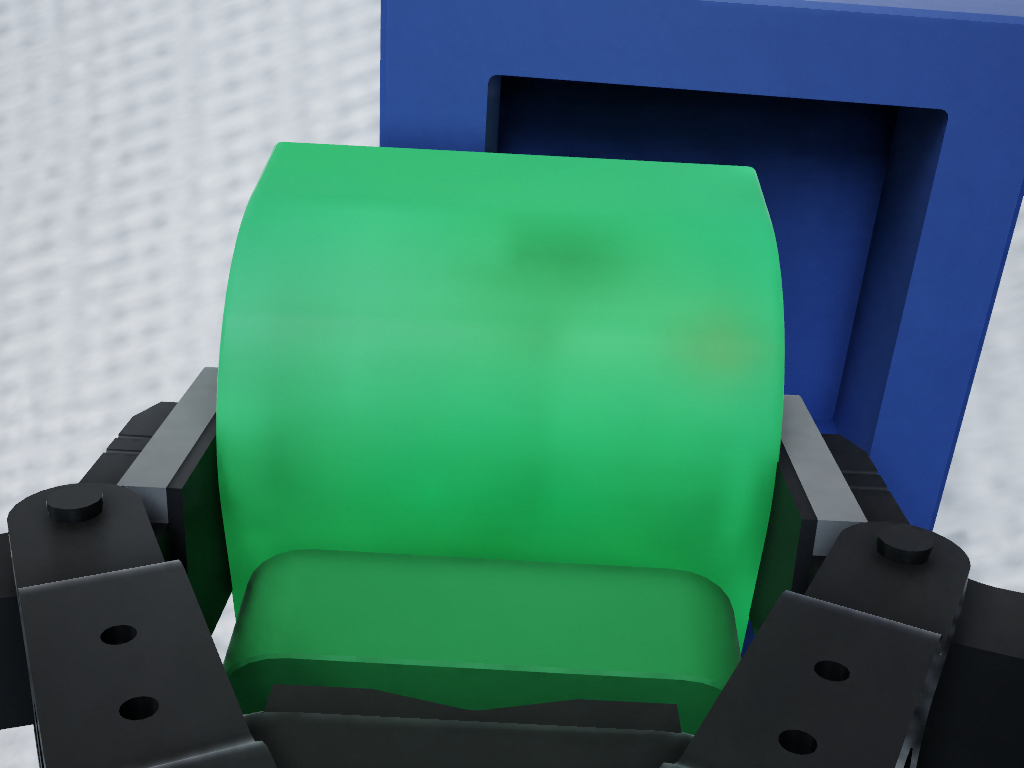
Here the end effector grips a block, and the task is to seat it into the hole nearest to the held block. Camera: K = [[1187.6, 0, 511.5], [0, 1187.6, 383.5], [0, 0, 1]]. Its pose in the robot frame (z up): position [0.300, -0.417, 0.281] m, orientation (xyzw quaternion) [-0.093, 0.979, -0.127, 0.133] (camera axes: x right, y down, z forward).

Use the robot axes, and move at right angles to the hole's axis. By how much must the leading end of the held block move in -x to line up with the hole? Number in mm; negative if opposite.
25.7
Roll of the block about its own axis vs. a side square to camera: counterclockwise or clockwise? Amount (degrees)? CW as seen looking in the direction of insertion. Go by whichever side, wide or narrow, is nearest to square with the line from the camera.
1.1 degrees counterclockwise
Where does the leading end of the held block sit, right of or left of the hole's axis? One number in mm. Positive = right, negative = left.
-26.5
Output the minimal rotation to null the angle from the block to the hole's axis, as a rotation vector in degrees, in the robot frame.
[7, 3, 0]
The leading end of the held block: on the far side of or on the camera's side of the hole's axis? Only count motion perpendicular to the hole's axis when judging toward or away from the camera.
far side
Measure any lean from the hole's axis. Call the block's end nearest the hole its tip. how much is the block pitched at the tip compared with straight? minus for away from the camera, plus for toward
+7.7°
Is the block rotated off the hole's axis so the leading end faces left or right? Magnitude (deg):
2.0 degrees left
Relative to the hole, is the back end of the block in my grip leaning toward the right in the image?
Yes
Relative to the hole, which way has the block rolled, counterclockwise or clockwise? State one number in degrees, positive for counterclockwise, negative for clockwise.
0.6
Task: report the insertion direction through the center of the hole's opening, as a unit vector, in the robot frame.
[0.25, -0.65, -0.72]
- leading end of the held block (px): (505, 355)
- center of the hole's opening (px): (688, 302)
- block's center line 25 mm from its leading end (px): (498, 465)
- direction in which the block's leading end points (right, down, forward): [0.03, -0.57, 0.82]
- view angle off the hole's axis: 23.7 degrees
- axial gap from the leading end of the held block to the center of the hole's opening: 14.7 mm
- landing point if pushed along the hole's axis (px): (513, 313)
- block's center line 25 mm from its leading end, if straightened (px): (490, 443)
